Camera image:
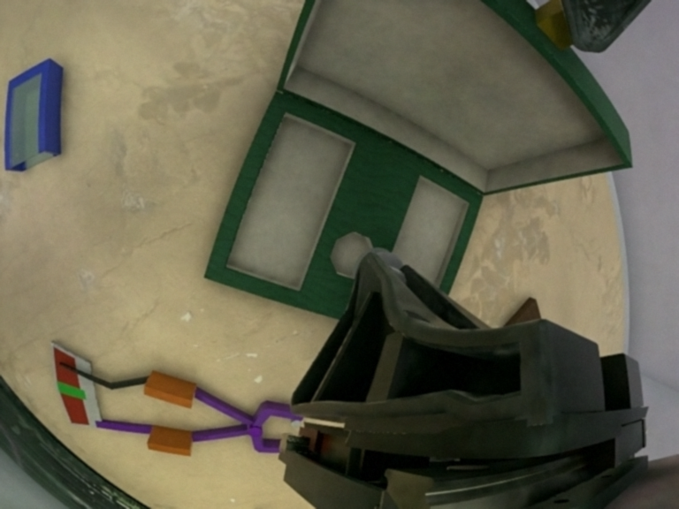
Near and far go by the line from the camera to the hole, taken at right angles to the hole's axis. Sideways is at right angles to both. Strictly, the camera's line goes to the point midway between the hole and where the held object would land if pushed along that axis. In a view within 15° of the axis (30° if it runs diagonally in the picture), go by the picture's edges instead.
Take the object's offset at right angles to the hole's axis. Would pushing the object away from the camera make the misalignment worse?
Yes
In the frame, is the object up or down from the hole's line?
It's down from the line in the frame.
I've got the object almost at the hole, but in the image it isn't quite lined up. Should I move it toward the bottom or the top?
top
